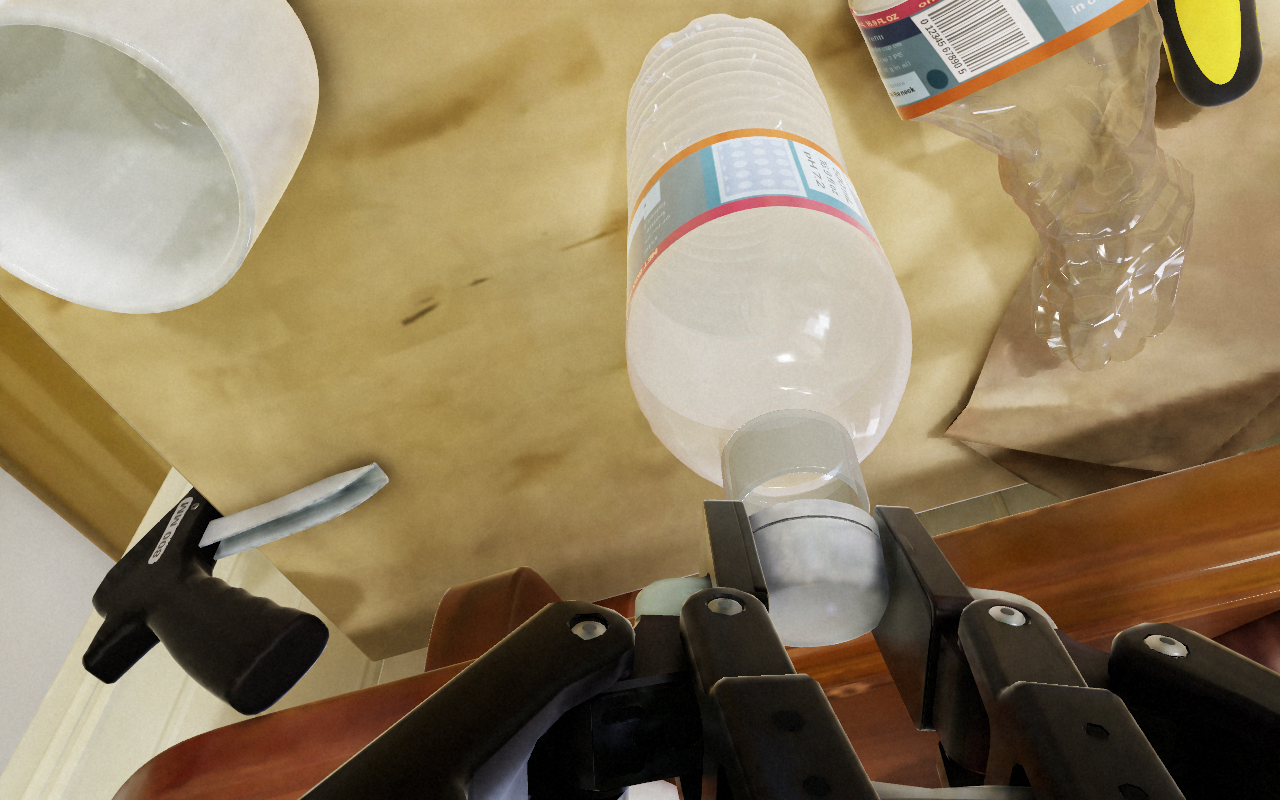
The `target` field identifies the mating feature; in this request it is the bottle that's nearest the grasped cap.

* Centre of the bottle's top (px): [798, 518]
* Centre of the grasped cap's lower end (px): [803, 539]
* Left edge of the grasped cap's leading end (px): [730, 548]
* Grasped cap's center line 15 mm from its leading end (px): [814, 614]
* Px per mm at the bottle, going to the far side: 3.7
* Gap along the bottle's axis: 4.3 mm
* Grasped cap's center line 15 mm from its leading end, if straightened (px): [816, 606]
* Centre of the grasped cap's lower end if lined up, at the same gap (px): [802, 535]
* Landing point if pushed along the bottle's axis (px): [800, 521]
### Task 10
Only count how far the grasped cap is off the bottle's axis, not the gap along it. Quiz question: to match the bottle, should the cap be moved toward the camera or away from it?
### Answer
Toward it
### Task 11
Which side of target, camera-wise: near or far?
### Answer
Far.
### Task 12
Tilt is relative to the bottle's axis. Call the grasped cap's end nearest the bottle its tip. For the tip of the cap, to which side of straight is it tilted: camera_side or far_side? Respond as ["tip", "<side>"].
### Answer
["tip", "camera_side"]
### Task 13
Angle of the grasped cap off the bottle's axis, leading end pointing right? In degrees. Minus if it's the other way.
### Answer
2.6
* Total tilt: 9.7°
